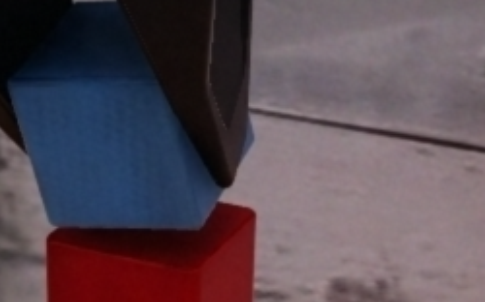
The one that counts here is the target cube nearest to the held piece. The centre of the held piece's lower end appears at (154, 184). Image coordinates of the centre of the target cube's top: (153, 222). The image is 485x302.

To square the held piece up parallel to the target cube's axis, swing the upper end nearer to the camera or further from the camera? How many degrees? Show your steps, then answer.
If it were straight, the held piece would be seen about 67° from end-on
It's seen about 61° from end-on
Its upper end leans 67 - 61 = 6° nearer to the camera, so its bottom points further from the camera
So: 6 degrees further

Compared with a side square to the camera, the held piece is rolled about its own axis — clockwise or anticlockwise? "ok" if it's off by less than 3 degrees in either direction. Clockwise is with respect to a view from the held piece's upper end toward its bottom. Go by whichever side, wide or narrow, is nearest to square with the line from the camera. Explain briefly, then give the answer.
Across its bottom, its midline runs from (80, 183) to (231, 185)
Square to the camera, that would run from (74, 205) to (234, 164)
So it's rolled about 29° clockwise
So: clockwise

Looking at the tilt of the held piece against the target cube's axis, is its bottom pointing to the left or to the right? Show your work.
Bottom at (154, 184)
20 mm back along its center line: (128, 84)
If it were straight, that would be at (155, 76)
The difference has a component of 27.2 px to the left
At about 5.91 px/mm, that's 27.2 / 5.91 = 4.6 mm
Its upper end leans asin(4.6 / 20) = 13° that way, so its bottom points to the right
So: right

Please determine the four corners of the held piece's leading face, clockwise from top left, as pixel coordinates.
(111, 141), (257, 141), (202, 232), (47, 229)

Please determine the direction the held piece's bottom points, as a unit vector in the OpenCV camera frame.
[0.19, 0.82, 0.54]

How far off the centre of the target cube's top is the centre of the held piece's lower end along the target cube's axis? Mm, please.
7.4 mm

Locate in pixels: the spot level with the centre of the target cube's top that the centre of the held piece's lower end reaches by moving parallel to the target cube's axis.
(154, 222)
